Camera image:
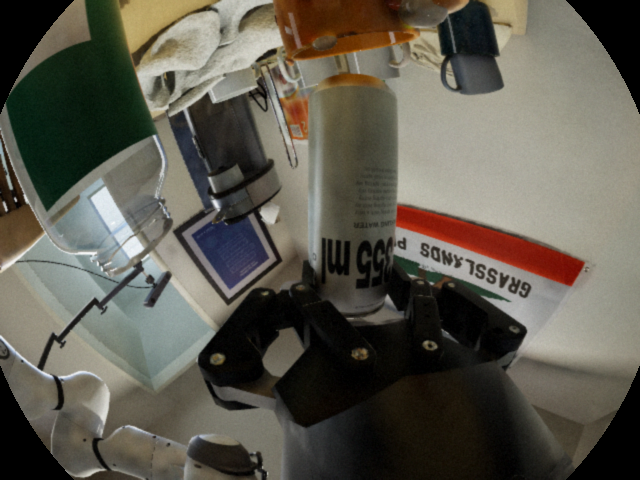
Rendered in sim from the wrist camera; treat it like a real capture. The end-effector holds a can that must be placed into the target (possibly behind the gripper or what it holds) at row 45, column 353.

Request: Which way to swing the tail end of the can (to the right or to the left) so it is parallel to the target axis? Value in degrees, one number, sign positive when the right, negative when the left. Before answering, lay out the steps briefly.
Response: Leading end at (352, 86)
50 mm back along its center line: (353, 158)
If it were straight, that would be at (367, 154)
The difference has a component of 13.0 px to the left
At about 1.45 px/mm, that's 13.0 / 1.45 = 9.0 mm
Its tail end leans asin(9.0 / 50) = 10° that way, so its leading end points to the right
Answer: 10
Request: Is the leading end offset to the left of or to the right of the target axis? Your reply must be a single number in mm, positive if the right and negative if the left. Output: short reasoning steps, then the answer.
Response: Leading end at (352, 86), target at (353, 45)
Gap along the axis ≈ 28.7 mm
Pushed straight in, it lands at (342, 47)
Its miss has a component of 11.7 px to the left
Scale that way ≈ 1.55 px/mm
Offset = 11.7 / 1.55 = 7.5 mm
Answer: -7.5
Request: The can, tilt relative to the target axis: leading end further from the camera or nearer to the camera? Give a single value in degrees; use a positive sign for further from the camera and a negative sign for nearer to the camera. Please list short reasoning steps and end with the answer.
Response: If it were straight, the can would be seen about 92° from end-on
It's seen about 67° from end-on
Its tail end leans 92 - 67 = 25° nearer to the camera, so its leading end points further from the camera
Answer: 25
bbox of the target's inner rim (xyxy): [293, 31, 414, 59]
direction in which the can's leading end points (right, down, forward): [0.00, -0.97, -0.25]
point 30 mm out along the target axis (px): (364, 86)
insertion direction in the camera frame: [-0.26, -0.77, -0.58]
